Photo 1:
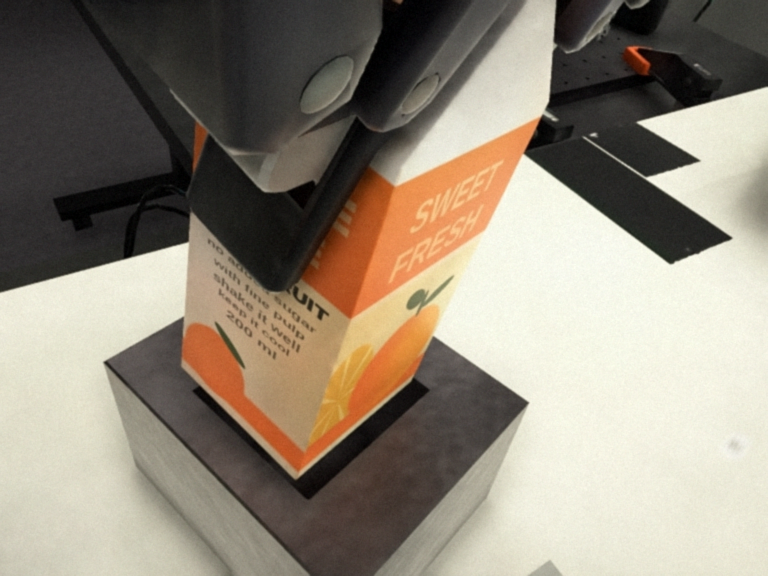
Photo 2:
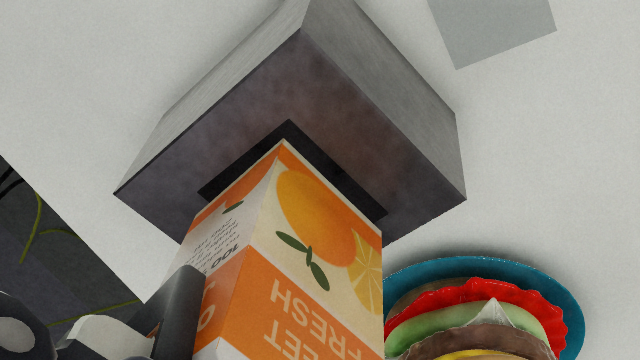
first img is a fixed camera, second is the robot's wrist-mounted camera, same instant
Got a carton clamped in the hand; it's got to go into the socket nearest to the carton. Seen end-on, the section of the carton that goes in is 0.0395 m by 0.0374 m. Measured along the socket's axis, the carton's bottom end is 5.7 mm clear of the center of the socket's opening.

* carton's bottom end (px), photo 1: [301, 374]
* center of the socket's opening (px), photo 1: [314, 390]
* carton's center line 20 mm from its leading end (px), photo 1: [316, 316]
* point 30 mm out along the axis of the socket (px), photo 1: [318, 300]
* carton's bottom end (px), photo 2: [287, 223]
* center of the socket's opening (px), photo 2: [291, 202]
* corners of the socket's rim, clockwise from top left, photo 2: [195, 191], [288, 118], [389, 213], [294, 271]
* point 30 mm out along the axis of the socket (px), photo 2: [273, 278]
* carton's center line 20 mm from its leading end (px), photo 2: [277, 266]
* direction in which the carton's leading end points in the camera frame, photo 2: [0.09, -0.48, 0.87]
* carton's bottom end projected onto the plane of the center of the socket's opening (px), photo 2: [290, 210]
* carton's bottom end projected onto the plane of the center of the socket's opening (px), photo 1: [301, 389]
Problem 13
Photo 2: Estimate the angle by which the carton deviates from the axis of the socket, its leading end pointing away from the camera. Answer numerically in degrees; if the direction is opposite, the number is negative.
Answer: 8.3
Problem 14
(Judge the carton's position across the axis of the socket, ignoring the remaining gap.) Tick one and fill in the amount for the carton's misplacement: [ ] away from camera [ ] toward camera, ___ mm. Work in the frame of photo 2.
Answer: Away from camera, 3.1 mm
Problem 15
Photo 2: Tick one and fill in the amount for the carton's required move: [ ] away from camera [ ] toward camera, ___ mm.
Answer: Toward camera, 3.1 mm
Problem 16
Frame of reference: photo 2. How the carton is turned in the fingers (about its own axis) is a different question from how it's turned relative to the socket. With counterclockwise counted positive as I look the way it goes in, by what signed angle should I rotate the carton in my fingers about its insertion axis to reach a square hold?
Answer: 2.8°
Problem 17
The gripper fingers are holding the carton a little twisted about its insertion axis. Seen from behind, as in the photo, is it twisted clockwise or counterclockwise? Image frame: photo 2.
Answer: Clockwise
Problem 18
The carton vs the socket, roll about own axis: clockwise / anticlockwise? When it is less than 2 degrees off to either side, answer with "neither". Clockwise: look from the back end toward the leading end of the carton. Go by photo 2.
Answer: neither
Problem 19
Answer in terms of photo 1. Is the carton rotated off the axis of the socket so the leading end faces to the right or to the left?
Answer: left
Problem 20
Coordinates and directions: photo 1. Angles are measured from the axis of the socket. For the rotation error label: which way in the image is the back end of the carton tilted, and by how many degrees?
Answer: Right, 8.2°
